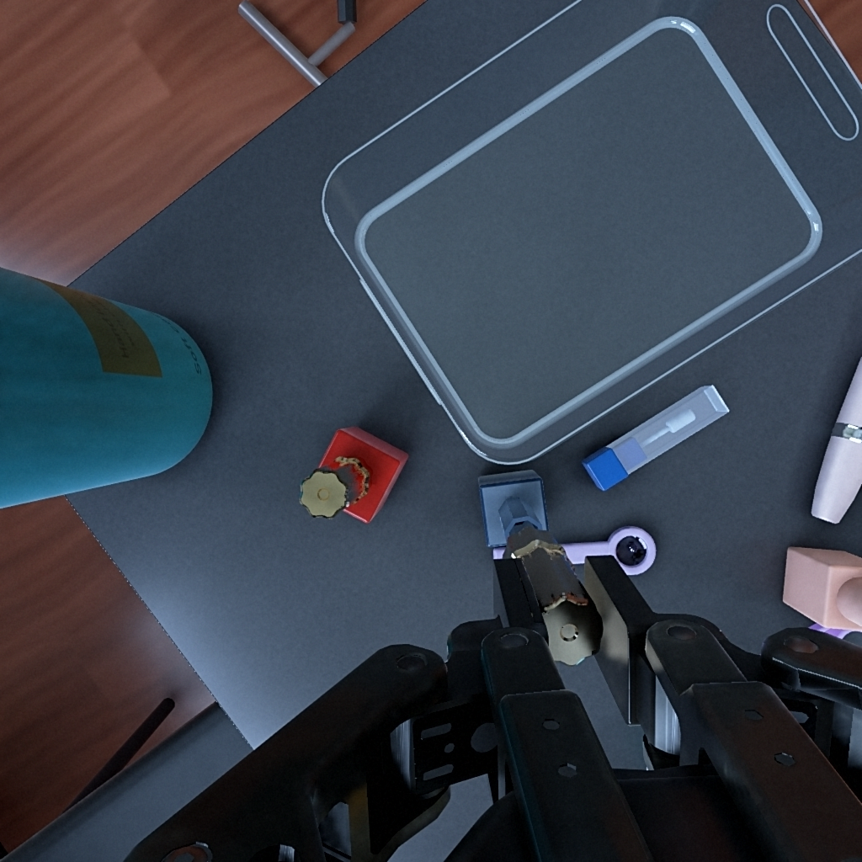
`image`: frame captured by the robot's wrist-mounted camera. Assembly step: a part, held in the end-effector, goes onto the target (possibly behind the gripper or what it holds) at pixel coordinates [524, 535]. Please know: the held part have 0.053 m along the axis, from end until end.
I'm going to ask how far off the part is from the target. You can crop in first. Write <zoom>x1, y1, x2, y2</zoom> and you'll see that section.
<zoom>480, 480, 610, 610</zoom>
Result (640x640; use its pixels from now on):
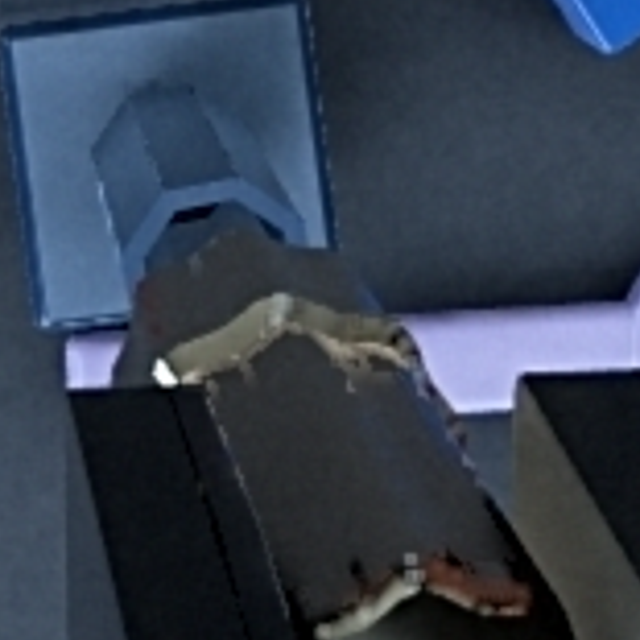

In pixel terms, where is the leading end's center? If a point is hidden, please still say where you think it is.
(251, 364)

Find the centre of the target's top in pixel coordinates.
(219, 274)

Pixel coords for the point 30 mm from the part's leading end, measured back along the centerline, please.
(342, 554)

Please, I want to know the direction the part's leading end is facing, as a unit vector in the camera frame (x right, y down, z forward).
[-0.01, -0.15, 0.99]

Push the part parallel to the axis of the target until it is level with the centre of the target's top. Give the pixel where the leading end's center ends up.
(213, 274)

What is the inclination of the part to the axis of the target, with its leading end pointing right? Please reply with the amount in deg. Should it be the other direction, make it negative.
-3.9

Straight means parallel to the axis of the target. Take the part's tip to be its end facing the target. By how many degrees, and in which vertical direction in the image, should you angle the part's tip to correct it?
6.4° down

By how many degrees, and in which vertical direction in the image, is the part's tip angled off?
6.4° up

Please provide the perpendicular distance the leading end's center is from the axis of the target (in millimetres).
0.4 mm
